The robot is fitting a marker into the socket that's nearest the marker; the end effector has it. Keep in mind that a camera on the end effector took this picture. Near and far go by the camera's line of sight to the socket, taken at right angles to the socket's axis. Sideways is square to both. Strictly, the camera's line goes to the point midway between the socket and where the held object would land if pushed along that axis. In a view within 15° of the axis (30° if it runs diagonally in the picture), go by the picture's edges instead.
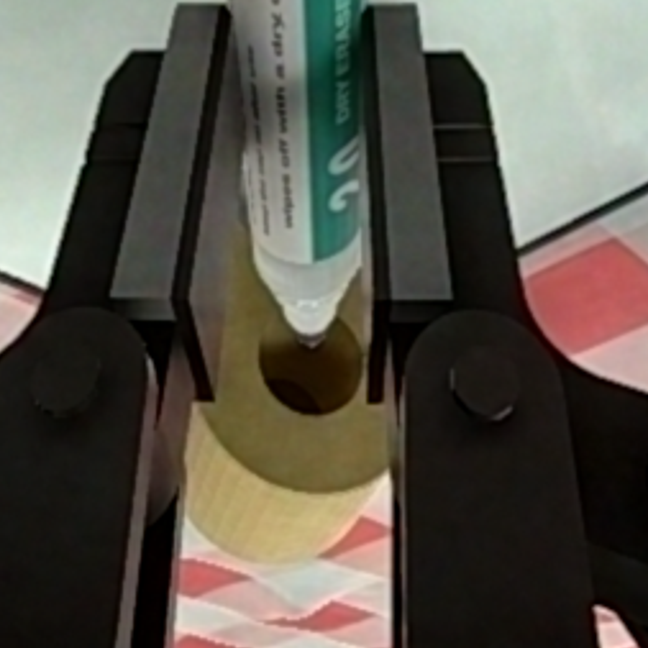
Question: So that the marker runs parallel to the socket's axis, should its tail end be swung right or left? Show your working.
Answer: Leading end at [311, 342]
50 mm back along its center line: [303, 149]
If it were straight, that would be at [393, 168]
The difference has a component of 88.5 px left
At about 7.48 px/mm, that's 88.5 / 7.48 = 11.8 mm
Its tail end leans asin(11.8 / 50) = 14° that way, so its leading end points right
=> right

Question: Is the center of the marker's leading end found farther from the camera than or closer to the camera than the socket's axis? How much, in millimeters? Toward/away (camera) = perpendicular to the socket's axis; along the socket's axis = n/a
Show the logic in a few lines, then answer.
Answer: Leading end at [311, 342], socket at [311, 358]
Gap along the axis ≈ 0.6 mm
Pushed straight in, it lands at [310, 344]
Its miss has a component of 12.1 px farther from the camera
Scale that way ≈ 5.62 px/mm
Offset = 12.1 / 5.62 = 2.2 mm
=> 2.2 mm farther

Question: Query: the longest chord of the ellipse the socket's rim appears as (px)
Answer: 113

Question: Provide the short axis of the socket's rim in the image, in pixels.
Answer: 103

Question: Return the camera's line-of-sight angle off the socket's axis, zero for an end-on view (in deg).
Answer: 28

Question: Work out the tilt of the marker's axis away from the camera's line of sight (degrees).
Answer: 28

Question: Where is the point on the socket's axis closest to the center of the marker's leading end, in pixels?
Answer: [312, 356]
